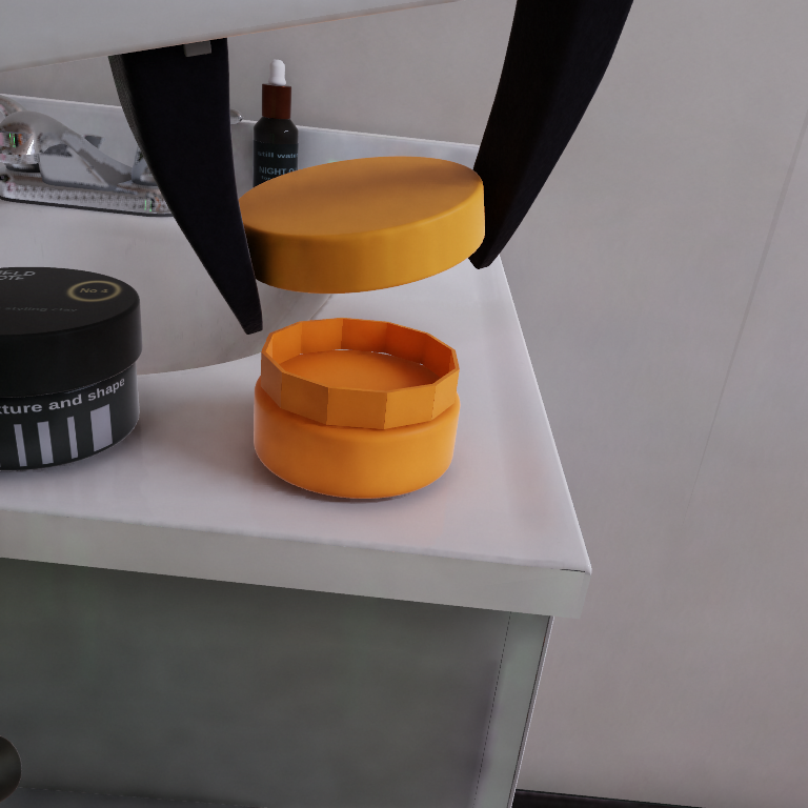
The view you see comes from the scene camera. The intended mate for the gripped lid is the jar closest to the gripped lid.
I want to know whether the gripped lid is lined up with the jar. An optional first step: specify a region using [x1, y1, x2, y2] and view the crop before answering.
[210, 150, 620, 560]
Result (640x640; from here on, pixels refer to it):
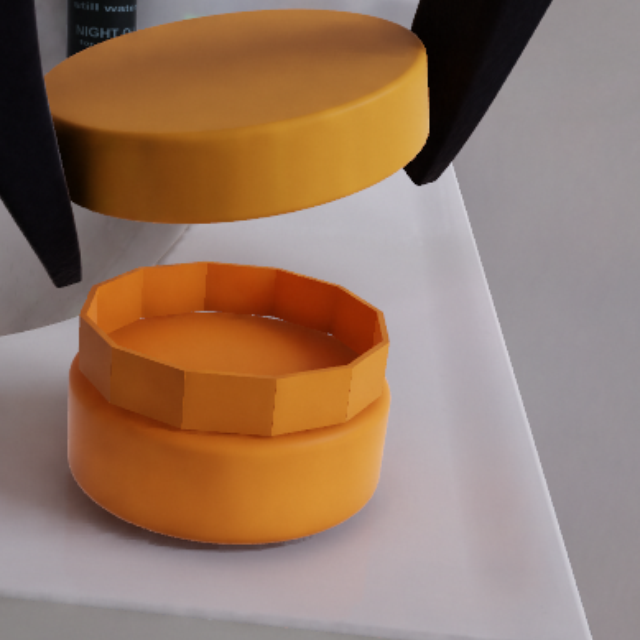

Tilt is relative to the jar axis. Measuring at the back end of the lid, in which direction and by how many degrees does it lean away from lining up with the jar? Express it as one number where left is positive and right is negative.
+11°

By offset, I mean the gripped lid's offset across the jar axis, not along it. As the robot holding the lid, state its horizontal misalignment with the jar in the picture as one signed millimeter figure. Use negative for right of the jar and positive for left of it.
+2.1 mm

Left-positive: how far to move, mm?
-2.1 mm

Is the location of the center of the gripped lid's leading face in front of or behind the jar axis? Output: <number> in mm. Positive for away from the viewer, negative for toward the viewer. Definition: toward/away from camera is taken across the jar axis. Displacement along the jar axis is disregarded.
-7.8

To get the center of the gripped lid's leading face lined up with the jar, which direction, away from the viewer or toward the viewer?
away

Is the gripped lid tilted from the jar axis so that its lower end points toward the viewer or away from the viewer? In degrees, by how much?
away, 7°

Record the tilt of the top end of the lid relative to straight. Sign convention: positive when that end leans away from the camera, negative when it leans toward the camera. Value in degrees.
-7°

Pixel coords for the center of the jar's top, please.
(237, 312)

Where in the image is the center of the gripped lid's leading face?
(239, 145)

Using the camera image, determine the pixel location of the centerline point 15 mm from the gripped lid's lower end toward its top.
(229, 69)

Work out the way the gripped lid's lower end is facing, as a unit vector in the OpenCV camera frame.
[0.10, 0.83, 0.54]

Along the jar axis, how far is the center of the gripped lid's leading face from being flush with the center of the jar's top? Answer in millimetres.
38.0 mm

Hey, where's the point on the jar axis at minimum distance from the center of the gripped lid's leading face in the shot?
(250, 136)

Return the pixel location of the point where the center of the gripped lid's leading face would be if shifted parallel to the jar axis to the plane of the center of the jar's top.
(226, 325)
